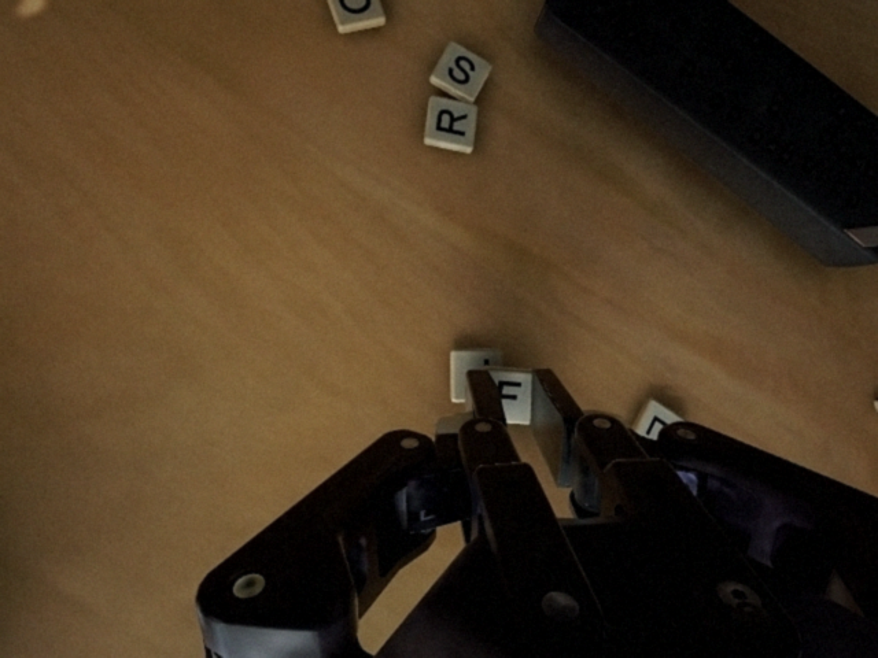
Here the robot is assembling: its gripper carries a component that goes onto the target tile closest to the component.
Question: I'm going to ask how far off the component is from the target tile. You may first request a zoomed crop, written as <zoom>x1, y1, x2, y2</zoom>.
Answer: <zoom>400, 290, 550, 440</zoom>
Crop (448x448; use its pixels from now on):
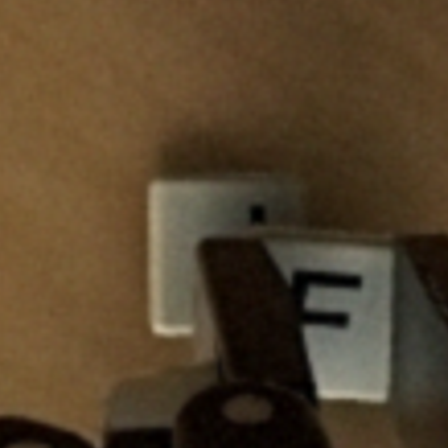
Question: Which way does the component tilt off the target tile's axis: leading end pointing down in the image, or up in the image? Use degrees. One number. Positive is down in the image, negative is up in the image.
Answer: -20
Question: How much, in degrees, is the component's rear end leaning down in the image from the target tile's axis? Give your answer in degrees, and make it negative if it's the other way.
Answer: 20
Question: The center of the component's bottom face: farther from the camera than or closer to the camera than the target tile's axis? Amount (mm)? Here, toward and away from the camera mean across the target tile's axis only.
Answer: farther, 7.2 mm
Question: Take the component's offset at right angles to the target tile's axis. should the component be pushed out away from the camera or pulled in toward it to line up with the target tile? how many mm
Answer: pulled in toward the camera, 7.2 mm
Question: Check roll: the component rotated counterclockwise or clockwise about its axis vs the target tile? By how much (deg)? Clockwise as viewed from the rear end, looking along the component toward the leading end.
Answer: clockwise, 5°
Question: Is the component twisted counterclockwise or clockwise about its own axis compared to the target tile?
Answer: clockwise
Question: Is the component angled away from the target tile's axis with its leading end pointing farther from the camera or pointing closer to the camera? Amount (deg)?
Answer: farther, 9°
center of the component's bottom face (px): (315, 306)
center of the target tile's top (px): (232, 252)
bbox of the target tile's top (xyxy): [152, 172, 312, 335]
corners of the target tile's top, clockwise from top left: (152, 172), (307, 172), (312, 332), (155, 335)
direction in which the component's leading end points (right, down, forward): [-0.06, -0.23, 0.97]
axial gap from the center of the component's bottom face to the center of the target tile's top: 7.1 mm
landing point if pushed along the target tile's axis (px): (296, 307)
